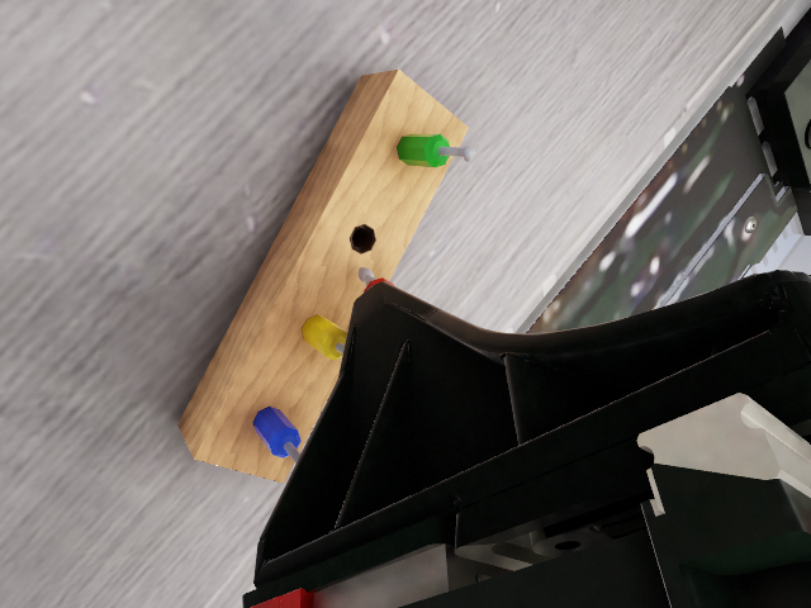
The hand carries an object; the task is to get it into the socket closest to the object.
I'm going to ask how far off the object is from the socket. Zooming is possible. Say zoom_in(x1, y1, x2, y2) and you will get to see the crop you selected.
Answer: zoom_in(300, 200, 450, 350)
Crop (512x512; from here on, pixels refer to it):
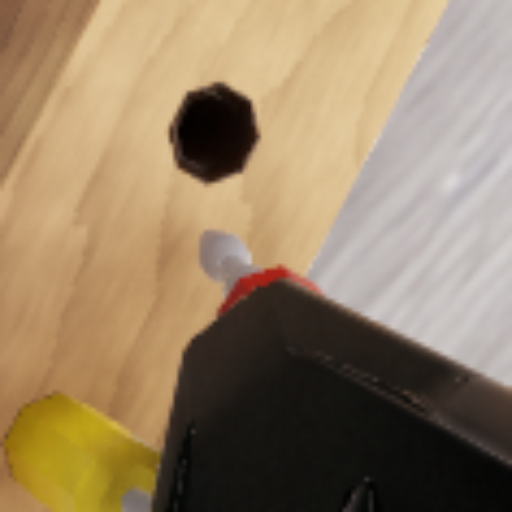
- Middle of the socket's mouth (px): [214, 133]
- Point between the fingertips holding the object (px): [348, 311]
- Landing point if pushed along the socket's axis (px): [197, 232]
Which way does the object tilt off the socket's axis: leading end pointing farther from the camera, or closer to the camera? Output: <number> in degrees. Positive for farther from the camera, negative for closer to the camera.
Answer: 4
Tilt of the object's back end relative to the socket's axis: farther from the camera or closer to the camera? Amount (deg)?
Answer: 4 deg closer
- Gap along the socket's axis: 0.23 cm
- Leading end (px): [208, 237]
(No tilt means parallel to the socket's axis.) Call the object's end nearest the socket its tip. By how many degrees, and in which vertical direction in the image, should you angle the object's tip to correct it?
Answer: 14° down
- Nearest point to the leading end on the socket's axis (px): [225, 137]
